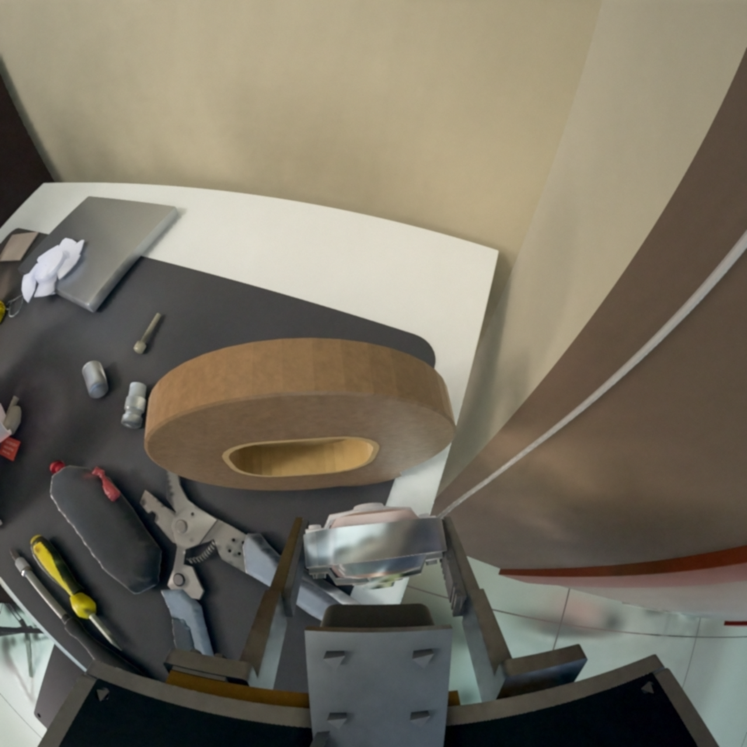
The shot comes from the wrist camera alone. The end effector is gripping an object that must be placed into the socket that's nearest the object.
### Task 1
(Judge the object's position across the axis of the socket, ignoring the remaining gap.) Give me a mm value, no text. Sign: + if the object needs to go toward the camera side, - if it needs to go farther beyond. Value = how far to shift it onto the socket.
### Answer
5
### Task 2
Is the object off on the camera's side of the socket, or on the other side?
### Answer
the other side
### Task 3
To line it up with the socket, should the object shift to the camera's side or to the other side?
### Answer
the camera's side
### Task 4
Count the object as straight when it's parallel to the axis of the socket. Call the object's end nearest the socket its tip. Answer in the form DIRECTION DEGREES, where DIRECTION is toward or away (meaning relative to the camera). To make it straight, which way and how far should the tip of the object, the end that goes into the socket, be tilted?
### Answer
toward 2
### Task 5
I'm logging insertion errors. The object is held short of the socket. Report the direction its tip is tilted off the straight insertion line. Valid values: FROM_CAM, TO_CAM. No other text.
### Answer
FROM_CAM
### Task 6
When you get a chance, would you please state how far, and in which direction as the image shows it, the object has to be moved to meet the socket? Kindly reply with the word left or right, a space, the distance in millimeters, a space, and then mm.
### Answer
left 28 mm
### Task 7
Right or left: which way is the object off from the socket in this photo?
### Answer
It's off to the right.
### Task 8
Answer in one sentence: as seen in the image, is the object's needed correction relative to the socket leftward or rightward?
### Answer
Its needed correction is leftward.
